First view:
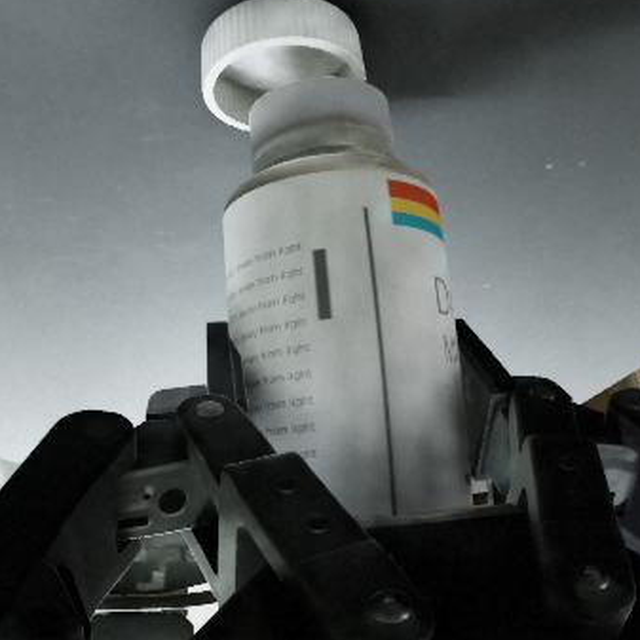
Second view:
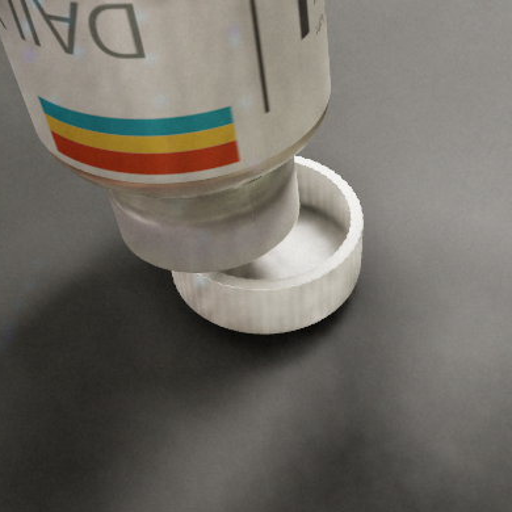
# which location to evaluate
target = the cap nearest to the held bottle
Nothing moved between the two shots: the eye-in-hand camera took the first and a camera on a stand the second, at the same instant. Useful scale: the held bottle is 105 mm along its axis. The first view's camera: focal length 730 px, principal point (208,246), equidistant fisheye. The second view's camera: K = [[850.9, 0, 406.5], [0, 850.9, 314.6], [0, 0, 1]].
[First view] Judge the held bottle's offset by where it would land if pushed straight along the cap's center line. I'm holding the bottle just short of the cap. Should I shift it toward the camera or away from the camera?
I should shift it toward the camera.

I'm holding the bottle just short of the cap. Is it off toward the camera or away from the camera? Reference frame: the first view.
It's off away from the camera.

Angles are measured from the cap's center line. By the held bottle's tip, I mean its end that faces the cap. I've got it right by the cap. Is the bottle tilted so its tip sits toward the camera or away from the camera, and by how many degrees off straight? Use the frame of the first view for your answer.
Tip toward the camera, 5.1°

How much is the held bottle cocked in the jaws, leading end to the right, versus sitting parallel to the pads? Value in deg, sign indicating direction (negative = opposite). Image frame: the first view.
-1.7

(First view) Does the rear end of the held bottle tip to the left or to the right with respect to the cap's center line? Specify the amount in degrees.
Right, 0.1 degrees
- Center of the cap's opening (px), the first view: (284,90)
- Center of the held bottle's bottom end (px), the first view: (318,114)
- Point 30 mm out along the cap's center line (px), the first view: (295,199)
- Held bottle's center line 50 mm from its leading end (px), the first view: (340,311)
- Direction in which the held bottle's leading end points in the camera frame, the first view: [-0.04, -0.94, 0.33]
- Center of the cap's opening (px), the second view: (264,215)
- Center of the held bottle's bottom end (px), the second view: (210,210)
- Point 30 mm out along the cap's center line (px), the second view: (256,90)
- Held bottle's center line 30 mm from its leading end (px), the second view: (181,75)
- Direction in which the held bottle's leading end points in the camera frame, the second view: [-0.01, 0.67, 0.74]
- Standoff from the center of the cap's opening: 3.2 mm
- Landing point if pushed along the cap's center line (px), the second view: (212,221)
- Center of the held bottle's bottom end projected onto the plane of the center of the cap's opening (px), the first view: (317,103)

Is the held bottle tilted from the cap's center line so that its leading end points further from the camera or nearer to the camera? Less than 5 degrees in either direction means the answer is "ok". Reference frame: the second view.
ok

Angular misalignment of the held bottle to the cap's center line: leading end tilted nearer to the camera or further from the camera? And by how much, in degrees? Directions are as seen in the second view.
Nearer, 3.4 degrees

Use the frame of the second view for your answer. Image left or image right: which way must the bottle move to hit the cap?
Image right
